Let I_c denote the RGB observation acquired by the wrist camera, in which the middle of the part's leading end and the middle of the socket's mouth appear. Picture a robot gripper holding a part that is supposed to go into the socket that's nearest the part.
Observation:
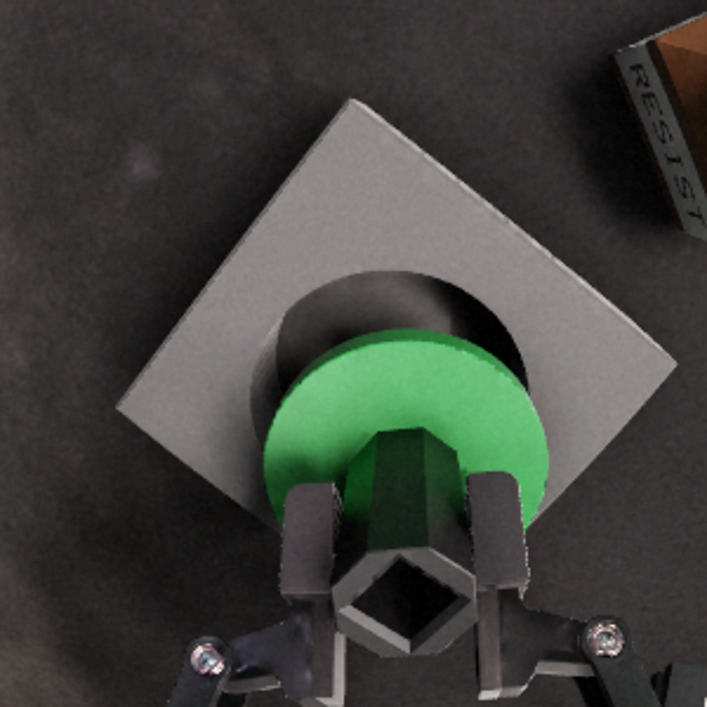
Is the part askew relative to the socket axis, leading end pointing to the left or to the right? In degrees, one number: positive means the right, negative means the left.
-1
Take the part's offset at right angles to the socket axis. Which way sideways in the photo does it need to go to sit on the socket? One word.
left
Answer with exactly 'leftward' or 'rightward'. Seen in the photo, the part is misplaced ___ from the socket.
rightward
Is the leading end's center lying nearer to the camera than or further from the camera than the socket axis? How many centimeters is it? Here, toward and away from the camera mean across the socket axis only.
0.9 cm further
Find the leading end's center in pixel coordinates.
[405, 457]
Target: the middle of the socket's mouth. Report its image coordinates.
[388, 407]
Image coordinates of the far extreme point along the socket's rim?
[380, 526]
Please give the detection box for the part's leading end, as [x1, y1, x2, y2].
[269, 328, 540, 567]
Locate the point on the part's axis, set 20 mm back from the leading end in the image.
[405, 508]
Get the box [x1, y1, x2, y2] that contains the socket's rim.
[250, 270, 528, 525]
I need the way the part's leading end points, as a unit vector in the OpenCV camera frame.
[0.08, -0.10, 0.99]
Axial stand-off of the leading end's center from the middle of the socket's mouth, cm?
0.4 cm
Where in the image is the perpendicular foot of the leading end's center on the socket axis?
[388, 415]
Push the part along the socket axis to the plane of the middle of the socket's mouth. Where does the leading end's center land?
[405, 448]
